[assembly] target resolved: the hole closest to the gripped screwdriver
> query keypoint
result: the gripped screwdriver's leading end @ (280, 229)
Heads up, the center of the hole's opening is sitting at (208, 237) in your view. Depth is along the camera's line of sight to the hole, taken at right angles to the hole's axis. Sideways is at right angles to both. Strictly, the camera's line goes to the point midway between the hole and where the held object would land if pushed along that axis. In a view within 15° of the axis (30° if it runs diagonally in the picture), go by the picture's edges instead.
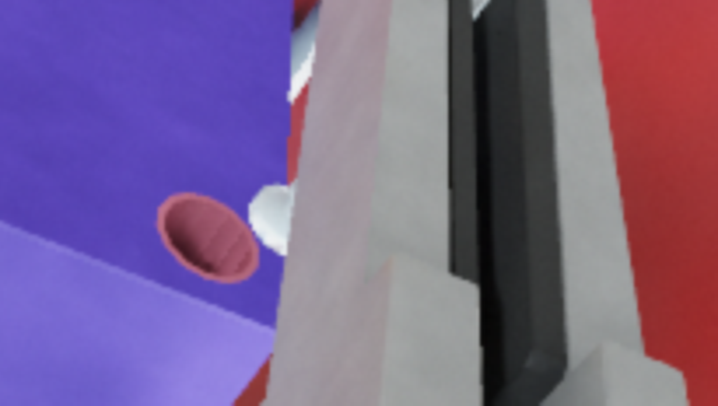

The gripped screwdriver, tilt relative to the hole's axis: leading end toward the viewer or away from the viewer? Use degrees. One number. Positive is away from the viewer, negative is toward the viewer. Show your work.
If it were straight, the gripped screwdriver would be seen about 52° from end-on
It's seen about 54° from end-on
Its rear end leans 54 - 52 = 2° away from the viewer, so its leading end points toward the viewer
=> -2
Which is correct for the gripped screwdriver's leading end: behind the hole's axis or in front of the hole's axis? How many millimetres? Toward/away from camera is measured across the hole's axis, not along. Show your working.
Leading end at (280, 229), hole at (208, 237)
Gap along the axis ≈ 8.6 mm
Pushed straight in, it lands at (236, 290)
Its miss has a component of 26.2 px toward the viewer
Scale that way ≈ 6.99 px/mm
Offset = 26.2 / 6.99 = 3.7 mm
=> 3.7 mm in front
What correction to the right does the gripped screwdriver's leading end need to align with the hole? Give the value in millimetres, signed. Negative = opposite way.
-4.9
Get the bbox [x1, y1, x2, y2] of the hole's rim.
[164, 199, 251, 276]
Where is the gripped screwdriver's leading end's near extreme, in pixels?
(266, 249)
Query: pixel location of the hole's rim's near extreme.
(188, 263)
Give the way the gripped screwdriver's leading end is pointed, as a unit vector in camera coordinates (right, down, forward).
[-0.52, 0.73, 0.44]
